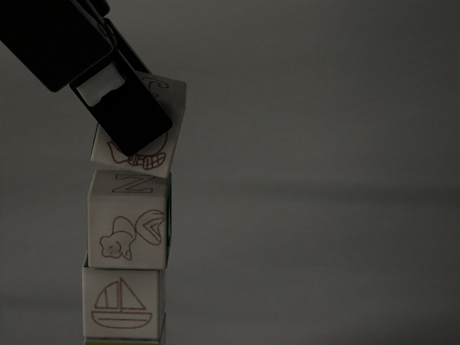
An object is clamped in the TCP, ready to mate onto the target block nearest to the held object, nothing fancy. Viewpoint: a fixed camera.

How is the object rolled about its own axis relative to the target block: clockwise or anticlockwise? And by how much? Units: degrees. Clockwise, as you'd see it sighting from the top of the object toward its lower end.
anticlockwise, 2 degrees

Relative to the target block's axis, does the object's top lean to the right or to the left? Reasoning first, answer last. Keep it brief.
Lower end at (130, 157)
30 mm back along its center line: (147, 85)
If it were straight, that would be at (129, 83)
The difference has a component of 18.1 px to the right
At about 2.65 px/mm, that's 18.1 / 2.65 = 6.8 mm
Its top leans asin(6.8 / 30) = 13° that way, so its lower end points to the left
Final answer: right

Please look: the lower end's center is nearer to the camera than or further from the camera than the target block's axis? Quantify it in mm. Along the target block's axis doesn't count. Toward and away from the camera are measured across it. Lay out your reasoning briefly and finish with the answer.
Lower end at (130, 157), target block at (129, 182)
Gap along the axis ≈ 10.5 mm
Pushed straight on, it lands at (130, 183)
Its miss has a component of 0.4 px nearer to the camera
Scale that way ≈ 0.92 px/mm
Offset = 0.4 / 0.92 = 0.4 mm
Final answer: nearer, 0.4 mm

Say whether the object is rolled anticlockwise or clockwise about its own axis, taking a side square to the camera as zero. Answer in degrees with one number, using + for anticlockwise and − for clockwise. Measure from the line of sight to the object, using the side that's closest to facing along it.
2

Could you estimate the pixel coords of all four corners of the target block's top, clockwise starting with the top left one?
(94, 168), (171, 169), (166, 197), (86, 196)

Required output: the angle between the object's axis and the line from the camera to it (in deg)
70 degrees

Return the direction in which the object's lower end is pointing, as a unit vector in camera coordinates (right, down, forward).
[-0.24, 0.91, 0.33]
